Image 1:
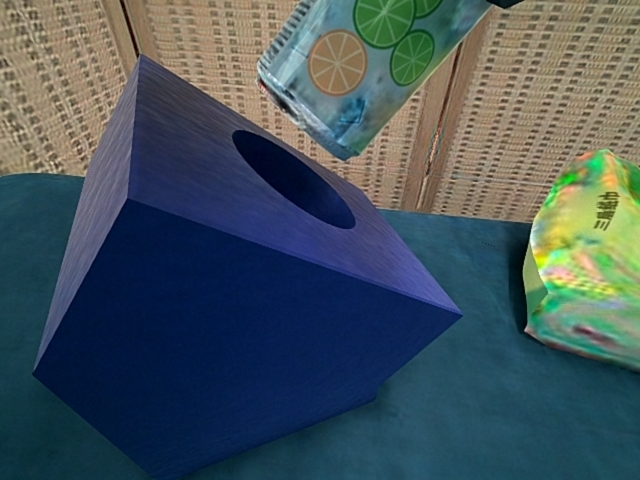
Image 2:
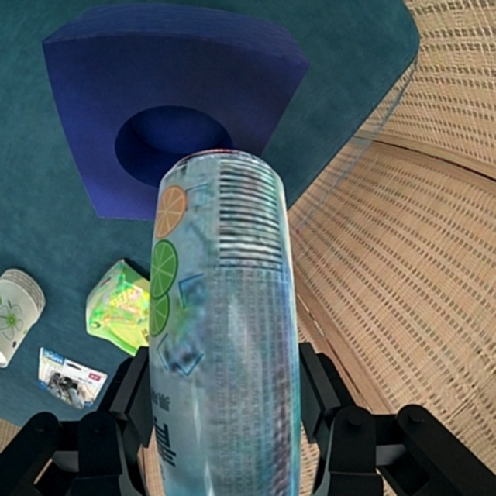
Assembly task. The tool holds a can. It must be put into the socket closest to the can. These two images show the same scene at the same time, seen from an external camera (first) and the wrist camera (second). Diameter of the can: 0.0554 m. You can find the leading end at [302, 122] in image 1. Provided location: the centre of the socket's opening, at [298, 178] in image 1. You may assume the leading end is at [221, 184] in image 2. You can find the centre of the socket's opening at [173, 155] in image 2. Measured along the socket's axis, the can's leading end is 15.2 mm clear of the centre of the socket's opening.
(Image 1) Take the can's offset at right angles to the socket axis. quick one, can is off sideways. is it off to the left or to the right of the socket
to the left
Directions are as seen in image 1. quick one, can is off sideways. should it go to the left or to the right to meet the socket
to the right
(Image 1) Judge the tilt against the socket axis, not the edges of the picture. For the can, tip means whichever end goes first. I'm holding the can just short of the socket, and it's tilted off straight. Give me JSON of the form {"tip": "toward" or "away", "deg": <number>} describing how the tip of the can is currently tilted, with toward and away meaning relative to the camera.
{"tip": "toward", "deg": 2}
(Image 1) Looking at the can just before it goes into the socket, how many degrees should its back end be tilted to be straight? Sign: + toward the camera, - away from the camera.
+2°
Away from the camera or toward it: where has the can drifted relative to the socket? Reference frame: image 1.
Away from it
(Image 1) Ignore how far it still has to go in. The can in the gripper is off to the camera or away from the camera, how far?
Away from the camera, 20.7 mm.
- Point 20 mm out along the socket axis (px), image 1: [329, 136]
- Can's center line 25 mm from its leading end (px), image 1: [341, 73]
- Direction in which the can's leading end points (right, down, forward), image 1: [-0.65, 0.69, 0.31]
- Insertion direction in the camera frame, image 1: [-0.61, 0.71, 0.35]
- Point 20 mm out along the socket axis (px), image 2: [168, 187]
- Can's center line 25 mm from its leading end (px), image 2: [221, 234]
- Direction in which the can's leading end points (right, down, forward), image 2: [-0.04, -0.95, 0.32]
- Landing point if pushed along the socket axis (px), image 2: [221, 160]
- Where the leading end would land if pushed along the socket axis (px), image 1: [282, 151]
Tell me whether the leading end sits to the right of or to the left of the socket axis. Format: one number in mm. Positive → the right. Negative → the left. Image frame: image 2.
23.8
